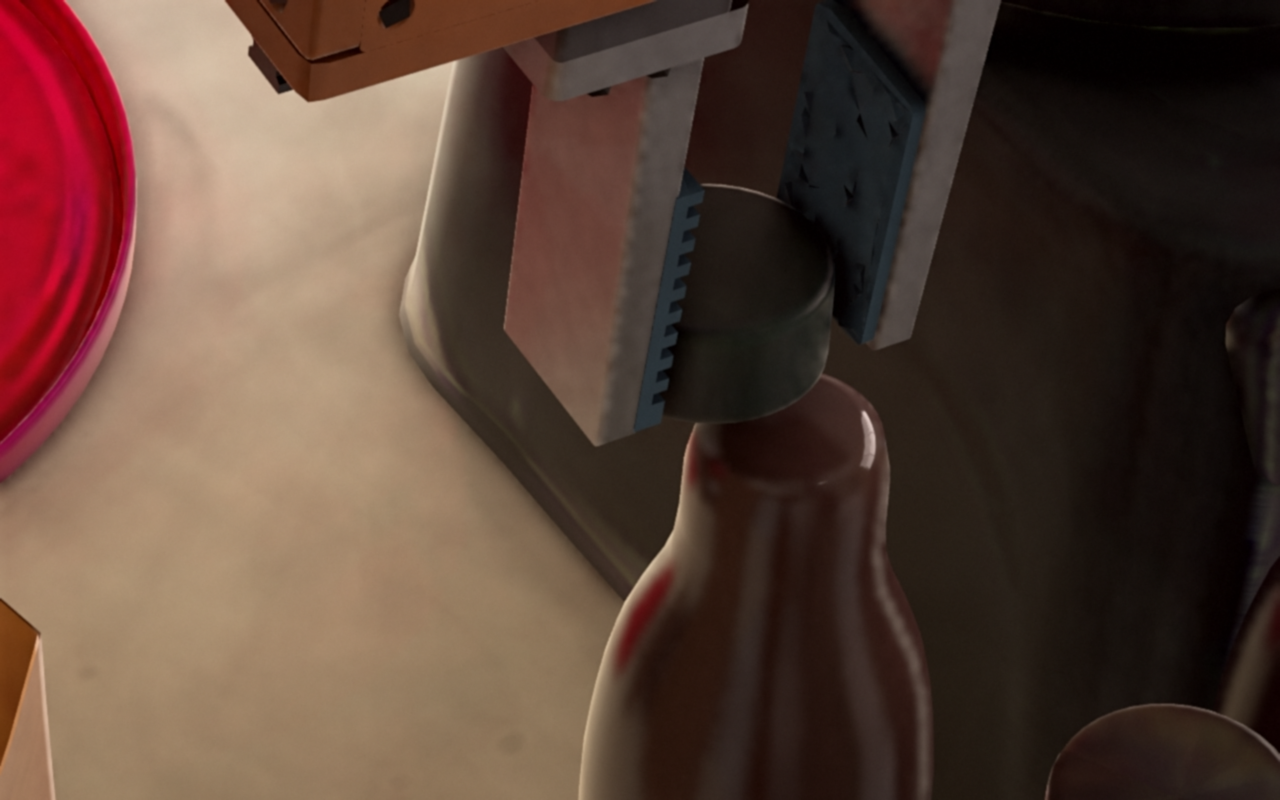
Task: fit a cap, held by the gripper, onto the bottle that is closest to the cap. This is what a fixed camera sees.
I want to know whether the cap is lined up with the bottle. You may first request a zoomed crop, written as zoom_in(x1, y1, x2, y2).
zoom_in(450, 80, 1050, 680)
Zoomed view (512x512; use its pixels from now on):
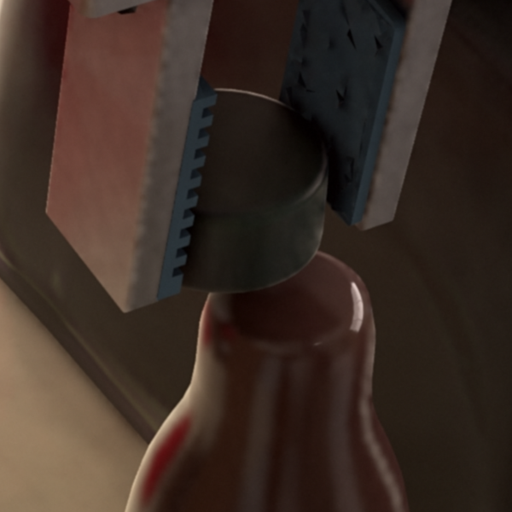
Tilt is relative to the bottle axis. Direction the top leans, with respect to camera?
Away from the camera.
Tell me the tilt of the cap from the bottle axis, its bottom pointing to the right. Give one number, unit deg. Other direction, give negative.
0
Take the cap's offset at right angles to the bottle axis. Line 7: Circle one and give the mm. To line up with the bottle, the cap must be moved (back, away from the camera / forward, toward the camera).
Back, away from the camera, 1 mm
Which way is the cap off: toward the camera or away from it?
Toward the camera, 1 mm.
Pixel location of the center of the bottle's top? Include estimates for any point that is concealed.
(291, 292)
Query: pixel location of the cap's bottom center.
(218, 227)
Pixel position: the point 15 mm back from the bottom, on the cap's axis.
(223, 150)
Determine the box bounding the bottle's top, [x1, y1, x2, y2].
[222, 243, 360, 343]
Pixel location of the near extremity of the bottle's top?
(287, 342)
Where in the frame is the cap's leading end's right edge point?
(322, 236)
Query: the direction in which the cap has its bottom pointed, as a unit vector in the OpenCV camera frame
[-0.05, 0.76, 0.65]
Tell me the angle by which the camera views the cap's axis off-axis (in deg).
50°
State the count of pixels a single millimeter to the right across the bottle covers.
6.5
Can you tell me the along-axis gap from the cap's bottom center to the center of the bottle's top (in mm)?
14 mm
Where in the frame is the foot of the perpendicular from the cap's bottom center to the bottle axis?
(297, 230)
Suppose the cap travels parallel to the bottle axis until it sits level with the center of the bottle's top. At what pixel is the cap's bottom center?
(213, 290)
